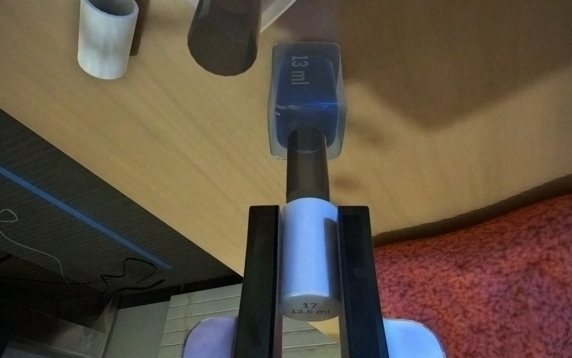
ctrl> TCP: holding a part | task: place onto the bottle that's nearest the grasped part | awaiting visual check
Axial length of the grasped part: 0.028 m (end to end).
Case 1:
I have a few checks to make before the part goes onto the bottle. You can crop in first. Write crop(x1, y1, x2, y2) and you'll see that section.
crop(180, 120, 400, 340)
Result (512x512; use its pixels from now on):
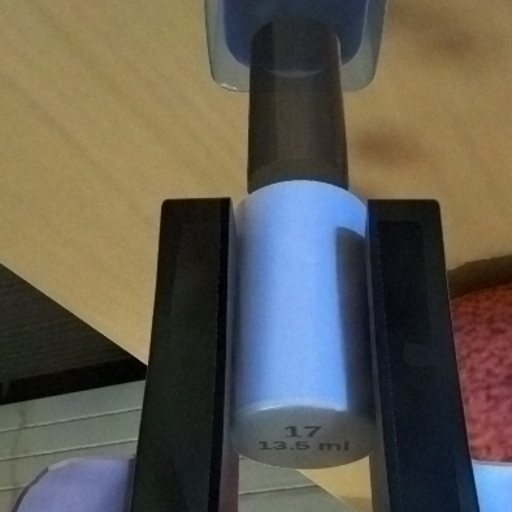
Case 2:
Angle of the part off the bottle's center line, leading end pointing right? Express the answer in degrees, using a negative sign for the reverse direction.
0.6
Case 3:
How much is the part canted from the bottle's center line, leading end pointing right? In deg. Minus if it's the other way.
0.6
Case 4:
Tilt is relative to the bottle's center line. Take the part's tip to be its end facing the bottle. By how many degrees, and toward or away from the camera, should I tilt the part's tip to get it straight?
5.5 degrees, toward the camera.
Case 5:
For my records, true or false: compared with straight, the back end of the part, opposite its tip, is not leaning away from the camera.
True
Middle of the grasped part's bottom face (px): (300, 223)
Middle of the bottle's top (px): (298, 188)
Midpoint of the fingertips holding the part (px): (299, 243)
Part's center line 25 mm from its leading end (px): (303, 416)
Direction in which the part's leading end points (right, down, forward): [0.03, -0.73, 0.69]
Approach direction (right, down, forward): [0.02, -0.79, 0.61]
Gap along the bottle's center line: 5.6 mm
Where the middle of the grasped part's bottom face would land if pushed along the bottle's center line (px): (299, 187)
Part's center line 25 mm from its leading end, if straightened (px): (305, 425)
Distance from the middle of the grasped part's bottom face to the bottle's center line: 0.4 mm
